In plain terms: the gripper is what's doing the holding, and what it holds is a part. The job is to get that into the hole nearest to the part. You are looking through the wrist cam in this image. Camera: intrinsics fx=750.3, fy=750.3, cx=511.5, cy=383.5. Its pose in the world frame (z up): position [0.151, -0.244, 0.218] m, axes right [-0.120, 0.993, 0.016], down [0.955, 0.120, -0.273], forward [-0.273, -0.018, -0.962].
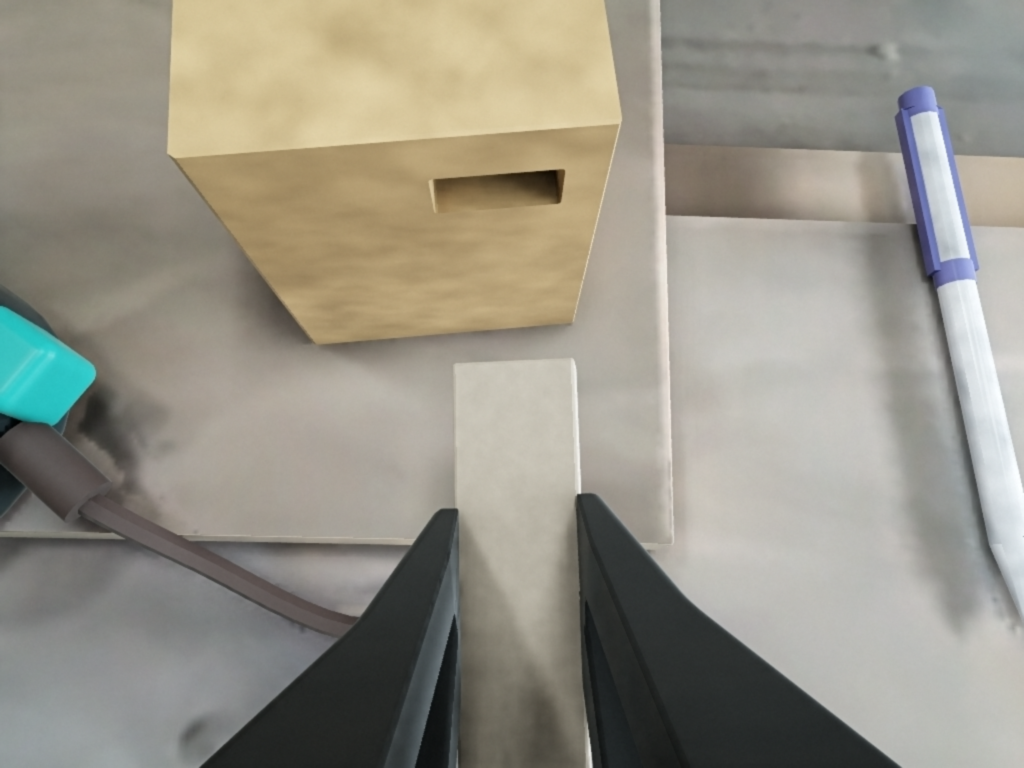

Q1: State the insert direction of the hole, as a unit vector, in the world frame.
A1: [-0.98, -0.21, 0.00]
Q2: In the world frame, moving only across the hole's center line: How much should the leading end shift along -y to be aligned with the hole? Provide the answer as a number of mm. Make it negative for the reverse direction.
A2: 0.5
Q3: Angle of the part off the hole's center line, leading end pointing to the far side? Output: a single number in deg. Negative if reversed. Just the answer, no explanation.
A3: -7
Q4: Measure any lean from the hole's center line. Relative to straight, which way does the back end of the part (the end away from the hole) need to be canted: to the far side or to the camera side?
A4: Camera side
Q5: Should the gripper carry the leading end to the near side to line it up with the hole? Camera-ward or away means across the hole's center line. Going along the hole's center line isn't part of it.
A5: Yes
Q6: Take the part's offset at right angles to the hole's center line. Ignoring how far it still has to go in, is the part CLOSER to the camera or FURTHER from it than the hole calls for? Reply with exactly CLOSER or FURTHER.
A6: FURTHER
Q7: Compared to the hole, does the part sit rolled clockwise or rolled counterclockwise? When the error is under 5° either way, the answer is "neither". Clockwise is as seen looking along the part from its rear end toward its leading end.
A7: Counterclockwise
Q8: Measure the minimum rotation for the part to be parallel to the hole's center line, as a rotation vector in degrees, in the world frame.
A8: [1, -7, 4]
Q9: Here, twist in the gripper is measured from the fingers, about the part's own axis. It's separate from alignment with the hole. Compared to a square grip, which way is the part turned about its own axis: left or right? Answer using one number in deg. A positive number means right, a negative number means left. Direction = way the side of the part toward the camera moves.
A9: -7
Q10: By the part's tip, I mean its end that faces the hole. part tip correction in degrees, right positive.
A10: -4
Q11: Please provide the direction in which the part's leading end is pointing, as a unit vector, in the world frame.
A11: [-0.98, -0.15, 0.12]
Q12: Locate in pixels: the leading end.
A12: [515, 364]
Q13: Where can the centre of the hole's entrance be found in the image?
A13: [497, 192]
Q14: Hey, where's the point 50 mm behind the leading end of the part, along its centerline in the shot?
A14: [524, 712]
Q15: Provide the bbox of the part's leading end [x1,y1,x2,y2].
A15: [452, 356, 576, 371]
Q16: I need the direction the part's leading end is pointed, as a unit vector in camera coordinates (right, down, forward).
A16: [-0.03, -0.99, 0.16]
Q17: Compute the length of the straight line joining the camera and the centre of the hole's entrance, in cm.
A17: 11.8 cm
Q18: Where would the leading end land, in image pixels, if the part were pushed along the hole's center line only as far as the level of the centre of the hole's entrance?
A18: [500, 213]
